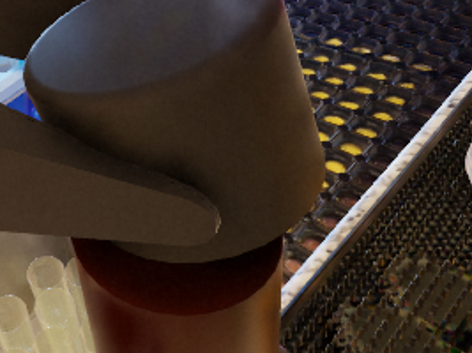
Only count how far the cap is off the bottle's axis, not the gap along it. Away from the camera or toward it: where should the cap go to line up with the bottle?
Toward it
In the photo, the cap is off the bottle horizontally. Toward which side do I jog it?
The left side
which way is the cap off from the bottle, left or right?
right
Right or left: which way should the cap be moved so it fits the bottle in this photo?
left
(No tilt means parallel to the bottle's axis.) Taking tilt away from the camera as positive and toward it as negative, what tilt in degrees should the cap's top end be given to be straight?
-5°
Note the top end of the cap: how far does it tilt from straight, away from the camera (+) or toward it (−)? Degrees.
5°
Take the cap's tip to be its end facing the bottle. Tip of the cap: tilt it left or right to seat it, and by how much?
Left by 13°
